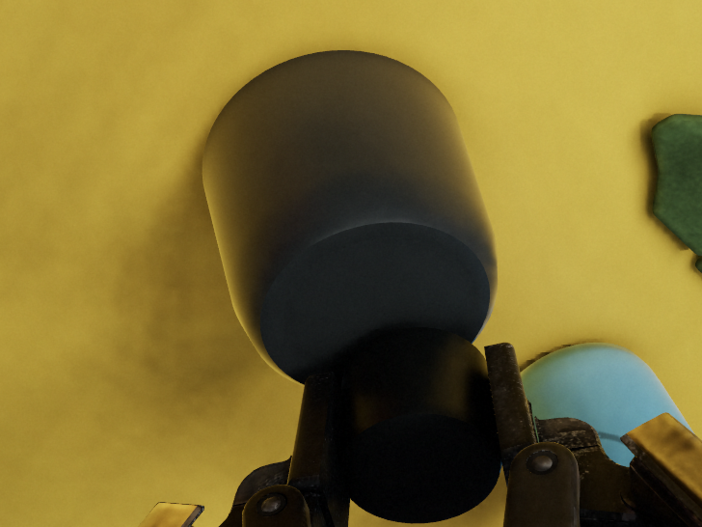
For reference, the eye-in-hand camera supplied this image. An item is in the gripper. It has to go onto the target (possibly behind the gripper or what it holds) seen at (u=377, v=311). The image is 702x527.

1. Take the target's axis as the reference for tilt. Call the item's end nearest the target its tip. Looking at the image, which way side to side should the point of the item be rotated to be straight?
Left

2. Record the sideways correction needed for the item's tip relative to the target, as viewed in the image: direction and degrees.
Left, 9°

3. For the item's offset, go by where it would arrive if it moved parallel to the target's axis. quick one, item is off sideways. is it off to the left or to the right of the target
to the right

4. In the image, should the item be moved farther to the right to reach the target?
No

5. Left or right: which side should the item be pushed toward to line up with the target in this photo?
left

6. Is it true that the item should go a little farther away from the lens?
No

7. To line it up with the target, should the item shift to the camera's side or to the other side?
the camera's side

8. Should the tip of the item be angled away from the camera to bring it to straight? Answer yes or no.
no
